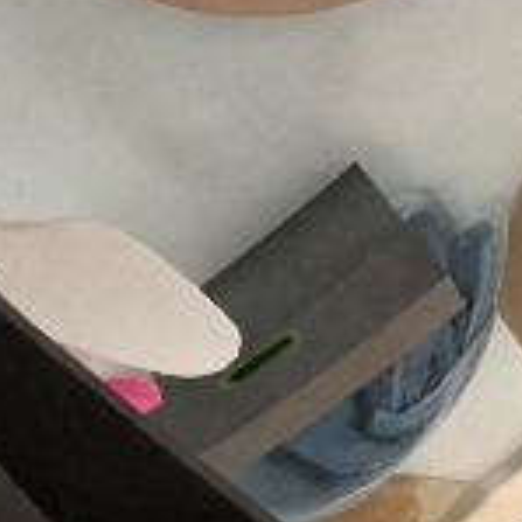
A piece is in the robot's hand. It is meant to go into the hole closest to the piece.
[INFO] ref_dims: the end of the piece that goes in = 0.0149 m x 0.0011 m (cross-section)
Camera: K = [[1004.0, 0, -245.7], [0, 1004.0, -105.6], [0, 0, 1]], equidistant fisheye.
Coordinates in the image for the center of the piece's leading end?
(227, 361)

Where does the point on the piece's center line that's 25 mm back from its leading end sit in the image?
(174, 334)

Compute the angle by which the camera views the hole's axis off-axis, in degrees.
22.9

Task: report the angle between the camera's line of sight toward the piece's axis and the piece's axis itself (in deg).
23.6

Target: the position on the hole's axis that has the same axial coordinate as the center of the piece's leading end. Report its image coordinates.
(202, 323)

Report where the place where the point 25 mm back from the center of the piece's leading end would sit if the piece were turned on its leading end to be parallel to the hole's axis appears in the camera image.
(175, 330)

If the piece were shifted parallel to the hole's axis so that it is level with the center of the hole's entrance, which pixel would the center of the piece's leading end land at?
(282, 393)

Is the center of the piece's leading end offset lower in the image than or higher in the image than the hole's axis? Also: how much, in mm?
9.2 mm lower

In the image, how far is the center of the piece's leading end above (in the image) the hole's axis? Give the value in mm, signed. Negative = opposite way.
-9.2

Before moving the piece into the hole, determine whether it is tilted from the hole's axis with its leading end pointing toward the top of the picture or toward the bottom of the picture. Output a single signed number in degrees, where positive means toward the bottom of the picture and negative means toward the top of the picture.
-1.5
